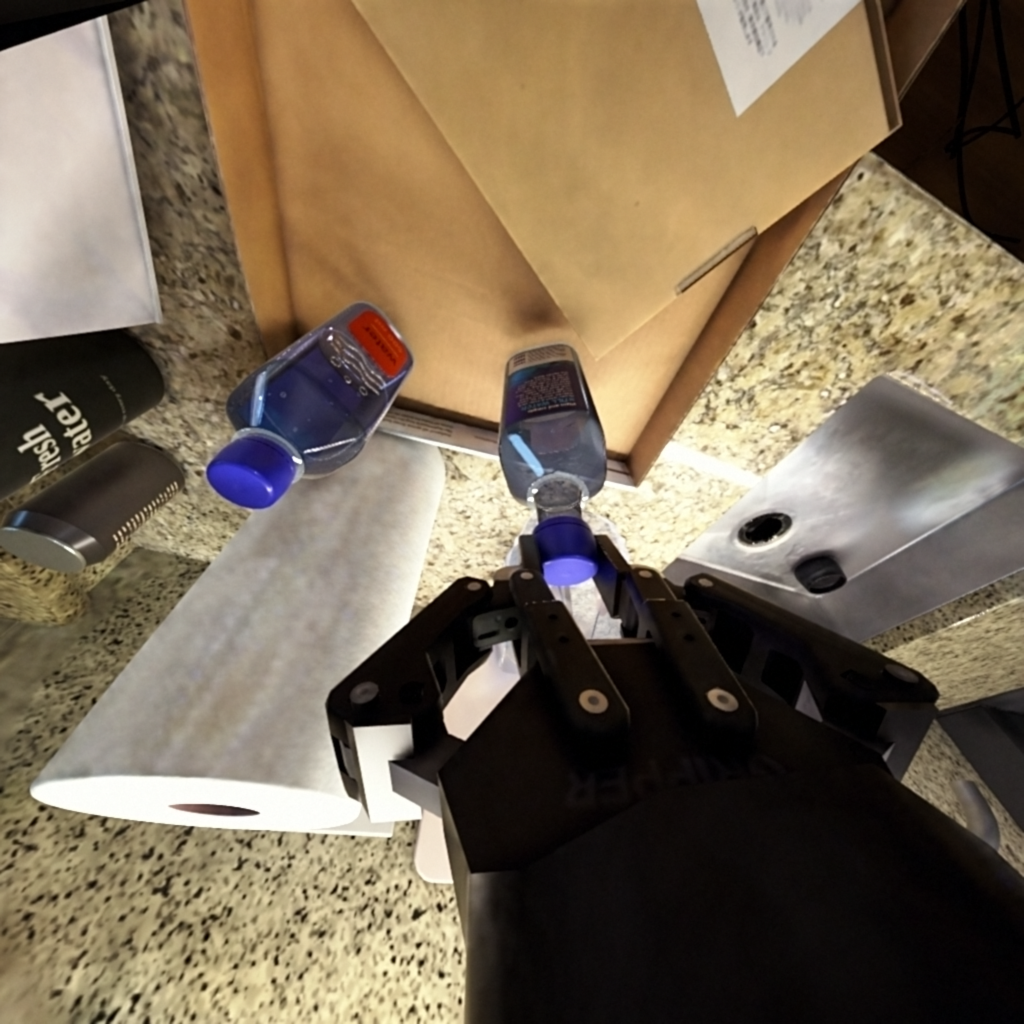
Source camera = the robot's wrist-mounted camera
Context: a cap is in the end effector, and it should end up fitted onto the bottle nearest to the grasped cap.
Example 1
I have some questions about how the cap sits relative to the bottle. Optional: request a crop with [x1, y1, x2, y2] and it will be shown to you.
[510, 480, 620, 590]
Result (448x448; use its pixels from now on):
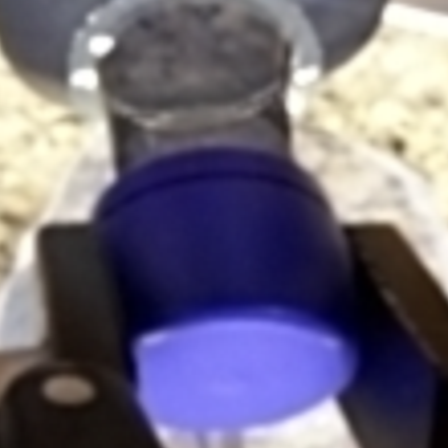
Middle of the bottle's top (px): (204, 176)
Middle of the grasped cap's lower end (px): (207, 217)
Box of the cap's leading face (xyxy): [85, 142, 332, 282]
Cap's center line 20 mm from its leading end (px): (225, 366)
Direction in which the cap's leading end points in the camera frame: [-0.01, -0.78, 0.62]
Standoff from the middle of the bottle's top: 6.9 mm
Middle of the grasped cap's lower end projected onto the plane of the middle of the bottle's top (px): (203, 176)
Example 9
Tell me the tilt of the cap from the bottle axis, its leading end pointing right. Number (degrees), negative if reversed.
-0.4
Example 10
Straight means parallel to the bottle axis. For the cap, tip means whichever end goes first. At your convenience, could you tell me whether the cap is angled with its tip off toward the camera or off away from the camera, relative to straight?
Toward
